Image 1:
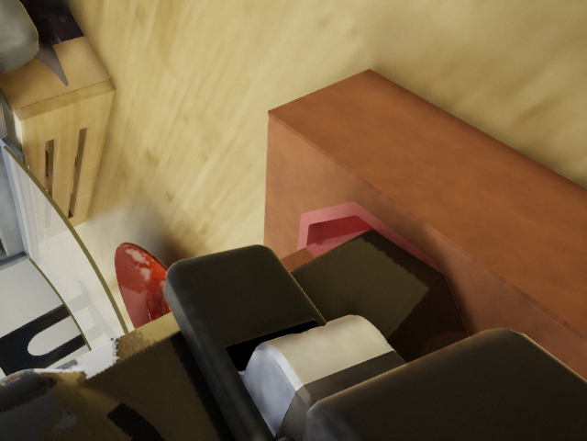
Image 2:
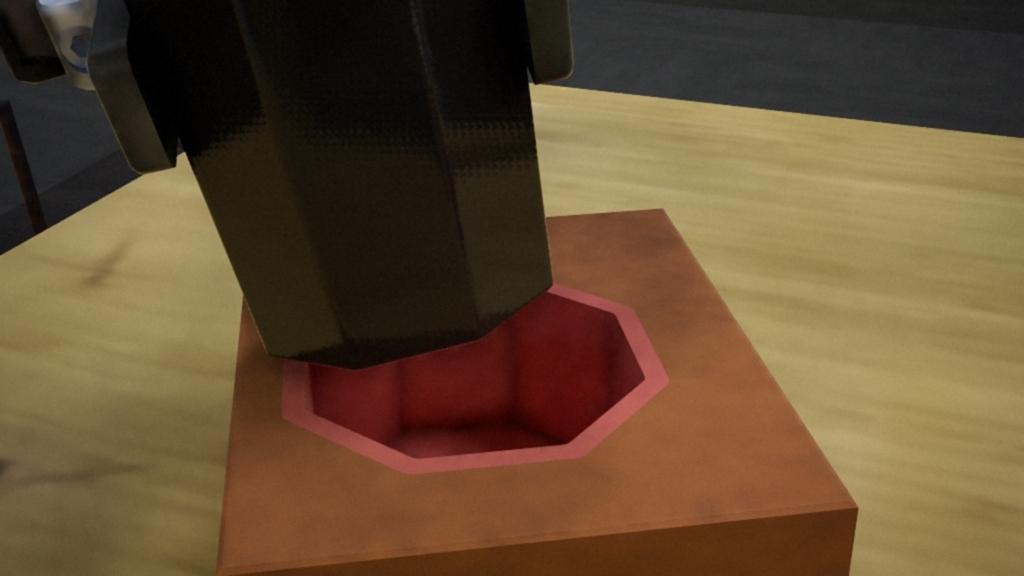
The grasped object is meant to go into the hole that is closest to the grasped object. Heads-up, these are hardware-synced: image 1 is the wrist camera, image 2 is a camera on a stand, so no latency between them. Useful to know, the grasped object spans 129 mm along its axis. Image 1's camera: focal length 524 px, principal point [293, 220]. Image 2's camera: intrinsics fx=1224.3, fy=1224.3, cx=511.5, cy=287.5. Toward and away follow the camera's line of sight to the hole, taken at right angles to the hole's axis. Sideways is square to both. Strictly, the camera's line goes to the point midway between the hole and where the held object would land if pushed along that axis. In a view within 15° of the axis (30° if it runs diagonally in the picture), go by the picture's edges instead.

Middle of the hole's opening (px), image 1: [370, 307]
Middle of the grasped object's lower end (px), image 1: [379, 319]
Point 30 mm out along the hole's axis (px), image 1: [296, 364]
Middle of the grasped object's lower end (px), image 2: [409, 302]
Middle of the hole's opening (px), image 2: [470, 358]
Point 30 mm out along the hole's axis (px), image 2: [465, 203]
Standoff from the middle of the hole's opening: 8 mm
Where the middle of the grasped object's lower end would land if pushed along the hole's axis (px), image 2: [411, 341]
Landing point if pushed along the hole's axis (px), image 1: [398, 304]
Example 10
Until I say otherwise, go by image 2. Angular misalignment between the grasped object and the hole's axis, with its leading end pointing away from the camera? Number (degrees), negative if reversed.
-6
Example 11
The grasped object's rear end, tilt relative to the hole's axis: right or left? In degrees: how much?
10° left
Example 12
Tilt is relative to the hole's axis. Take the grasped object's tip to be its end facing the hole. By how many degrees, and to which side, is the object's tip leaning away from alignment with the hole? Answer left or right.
10 degrees, right
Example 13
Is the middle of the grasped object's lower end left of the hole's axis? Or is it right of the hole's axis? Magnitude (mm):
10 mm left
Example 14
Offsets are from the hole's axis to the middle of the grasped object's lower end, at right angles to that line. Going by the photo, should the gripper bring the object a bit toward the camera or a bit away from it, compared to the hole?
A bit toward the camera, 7 mm.
